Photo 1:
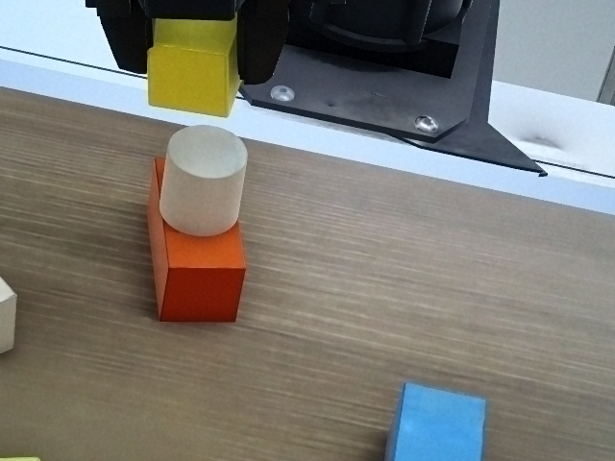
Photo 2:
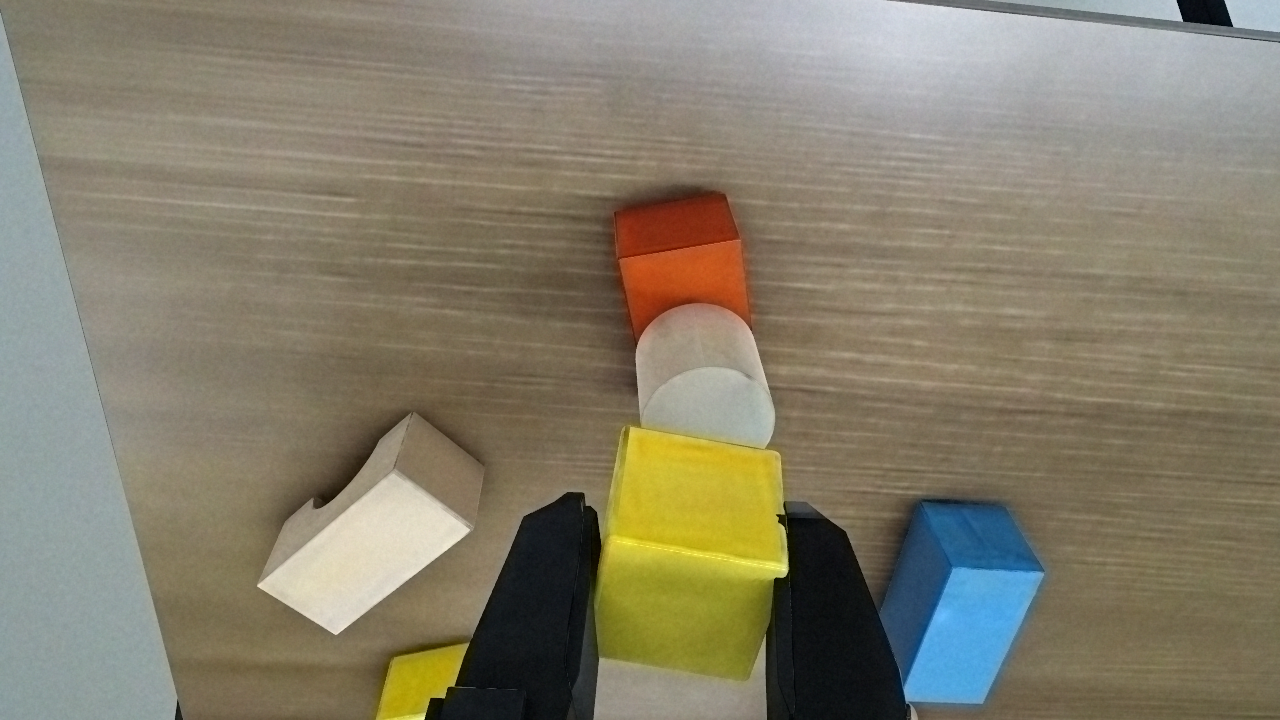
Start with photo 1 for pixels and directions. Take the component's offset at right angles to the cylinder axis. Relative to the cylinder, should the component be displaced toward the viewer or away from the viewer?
Toward the viewer

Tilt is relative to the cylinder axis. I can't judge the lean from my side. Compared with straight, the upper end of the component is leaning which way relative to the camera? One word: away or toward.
toward

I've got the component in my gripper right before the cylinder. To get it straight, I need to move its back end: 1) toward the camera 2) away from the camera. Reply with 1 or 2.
2

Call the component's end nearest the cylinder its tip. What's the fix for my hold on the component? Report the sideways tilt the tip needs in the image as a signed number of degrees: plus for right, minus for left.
-7°

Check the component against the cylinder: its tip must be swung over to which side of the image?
Left

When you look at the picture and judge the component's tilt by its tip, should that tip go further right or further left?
The tip should go further left.

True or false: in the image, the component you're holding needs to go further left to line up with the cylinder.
False

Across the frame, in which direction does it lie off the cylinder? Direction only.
left

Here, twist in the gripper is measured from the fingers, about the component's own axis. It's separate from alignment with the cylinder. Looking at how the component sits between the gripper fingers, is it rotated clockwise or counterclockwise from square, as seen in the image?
Clockwise

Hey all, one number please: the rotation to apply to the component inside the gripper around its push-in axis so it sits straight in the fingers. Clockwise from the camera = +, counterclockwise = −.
-11°

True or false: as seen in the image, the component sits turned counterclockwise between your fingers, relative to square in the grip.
False
